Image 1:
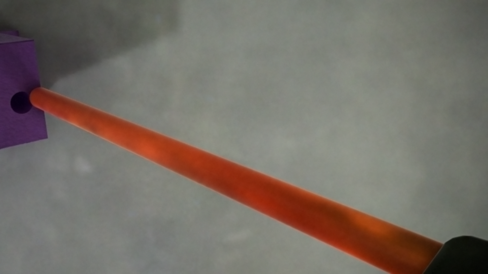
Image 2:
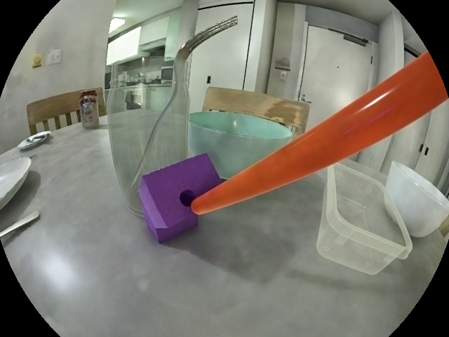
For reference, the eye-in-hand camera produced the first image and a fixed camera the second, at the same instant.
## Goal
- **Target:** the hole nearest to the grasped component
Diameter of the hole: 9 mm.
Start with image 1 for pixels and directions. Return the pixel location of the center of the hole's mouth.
(21, 102)
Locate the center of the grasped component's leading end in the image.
(39, 97)
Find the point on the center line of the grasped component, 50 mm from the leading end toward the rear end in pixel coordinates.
(93, 120)
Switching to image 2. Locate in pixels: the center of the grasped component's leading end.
(198, 206)
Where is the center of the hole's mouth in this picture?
(188, 198)
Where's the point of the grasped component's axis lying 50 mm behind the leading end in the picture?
(271, 172)
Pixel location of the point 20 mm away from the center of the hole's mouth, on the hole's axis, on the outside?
(203, 189)
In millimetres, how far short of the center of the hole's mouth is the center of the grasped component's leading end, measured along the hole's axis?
3.2 mm
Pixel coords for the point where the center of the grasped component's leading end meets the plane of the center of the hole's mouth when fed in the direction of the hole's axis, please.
(196, 207)
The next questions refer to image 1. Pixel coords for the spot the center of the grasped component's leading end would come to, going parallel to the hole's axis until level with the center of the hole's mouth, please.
(36, 96)
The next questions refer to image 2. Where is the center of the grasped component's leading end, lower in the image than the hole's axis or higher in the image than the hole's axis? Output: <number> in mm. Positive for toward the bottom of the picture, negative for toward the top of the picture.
6.0
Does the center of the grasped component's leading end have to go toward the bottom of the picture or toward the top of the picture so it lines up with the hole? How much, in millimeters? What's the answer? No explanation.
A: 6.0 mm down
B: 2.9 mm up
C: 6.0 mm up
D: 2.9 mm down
C
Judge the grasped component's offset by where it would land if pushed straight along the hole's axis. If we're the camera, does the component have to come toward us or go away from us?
toward us
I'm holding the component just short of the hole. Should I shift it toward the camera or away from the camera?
I should shift it toward the camera.
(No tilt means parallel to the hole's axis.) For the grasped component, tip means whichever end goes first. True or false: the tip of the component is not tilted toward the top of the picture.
True
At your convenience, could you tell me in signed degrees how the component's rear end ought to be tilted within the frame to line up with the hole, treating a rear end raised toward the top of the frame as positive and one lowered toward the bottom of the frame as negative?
-2°
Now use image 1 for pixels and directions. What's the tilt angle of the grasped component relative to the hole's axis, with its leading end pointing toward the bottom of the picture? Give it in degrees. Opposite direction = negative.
-1
